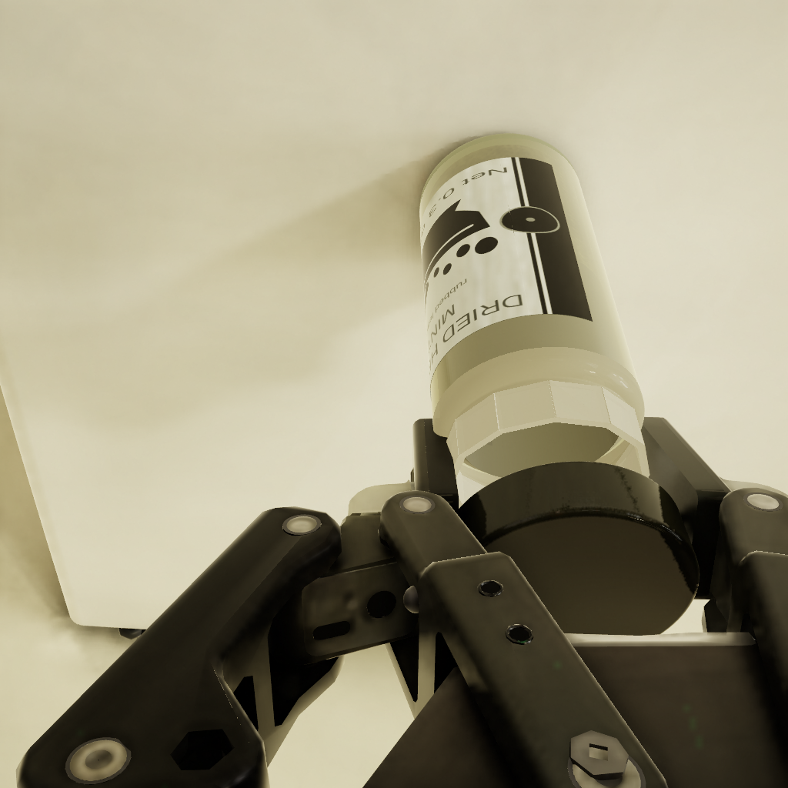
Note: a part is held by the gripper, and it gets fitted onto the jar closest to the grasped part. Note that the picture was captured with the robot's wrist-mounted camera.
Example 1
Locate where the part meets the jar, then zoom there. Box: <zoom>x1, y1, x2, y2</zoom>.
<zoom>350, 330, 730, 710</zoom>
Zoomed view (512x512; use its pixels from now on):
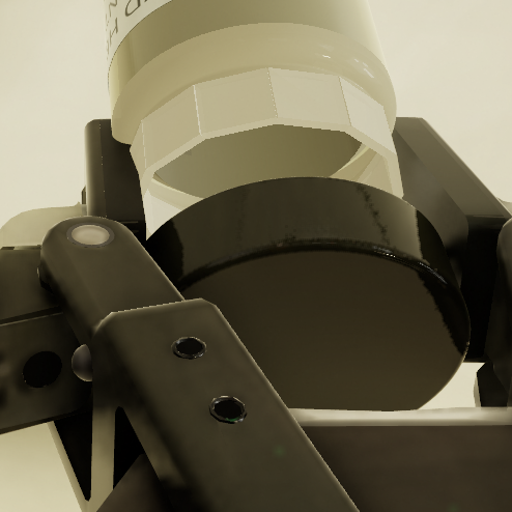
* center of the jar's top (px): [265, 202]
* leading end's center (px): [283, 289]
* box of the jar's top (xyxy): [131, 119, 402, 271]
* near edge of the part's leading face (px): [263, 179]
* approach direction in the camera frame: [-0.02, -0.76, 0.65]
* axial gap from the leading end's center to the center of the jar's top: 11 mm
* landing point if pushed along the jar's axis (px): [271, 224]

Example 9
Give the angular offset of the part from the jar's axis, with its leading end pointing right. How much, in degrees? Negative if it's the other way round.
-1

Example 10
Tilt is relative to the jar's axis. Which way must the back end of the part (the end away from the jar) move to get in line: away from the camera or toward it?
Away from the camera

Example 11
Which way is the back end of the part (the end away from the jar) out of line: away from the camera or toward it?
Toward it

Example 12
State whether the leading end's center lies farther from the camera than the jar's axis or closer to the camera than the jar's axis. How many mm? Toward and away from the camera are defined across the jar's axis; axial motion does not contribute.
farther, 6 mm

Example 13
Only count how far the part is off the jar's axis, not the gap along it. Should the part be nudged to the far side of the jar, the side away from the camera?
No
